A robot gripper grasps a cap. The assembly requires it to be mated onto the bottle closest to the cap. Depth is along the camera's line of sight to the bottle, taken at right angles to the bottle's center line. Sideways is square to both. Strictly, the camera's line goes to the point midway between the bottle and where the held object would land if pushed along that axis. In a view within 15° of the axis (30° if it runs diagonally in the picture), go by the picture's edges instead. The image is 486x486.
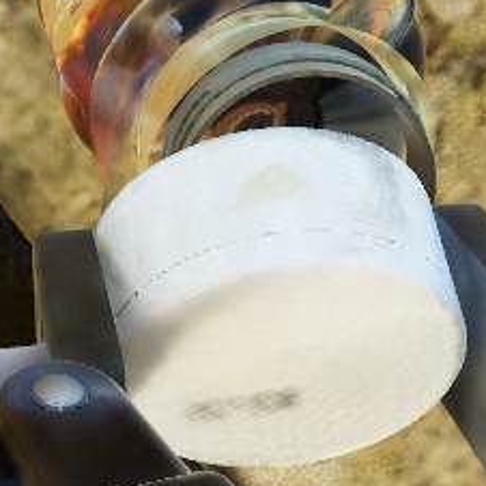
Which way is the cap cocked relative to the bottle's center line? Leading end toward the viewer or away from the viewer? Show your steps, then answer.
Leading end at [258, 246]
10 mm back along its center line: [272, 311]
If it were straight, that would be at [274, 281]
The difference has a component of 30.6 px away from the viewer
At about 7.8 px/mm, that's 30.6 / 7.8 = 3.9 mm
Its back end leans asin(3.9 / 10) = 23° that way, so its leading end points toward the viewer
Answer: Toward
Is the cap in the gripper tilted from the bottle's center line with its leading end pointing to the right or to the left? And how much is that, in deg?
11 deg right
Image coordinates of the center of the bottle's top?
[305, 194]
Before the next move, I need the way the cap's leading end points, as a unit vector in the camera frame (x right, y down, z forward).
[-0.03, -0.71, 0.70]
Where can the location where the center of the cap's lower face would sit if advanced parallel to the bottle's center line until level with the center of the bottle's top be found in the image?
[243, 214]
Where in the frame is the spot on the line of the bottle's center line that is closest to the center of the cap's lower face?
[324, 224]
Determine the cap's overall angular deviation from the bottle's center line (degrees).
26
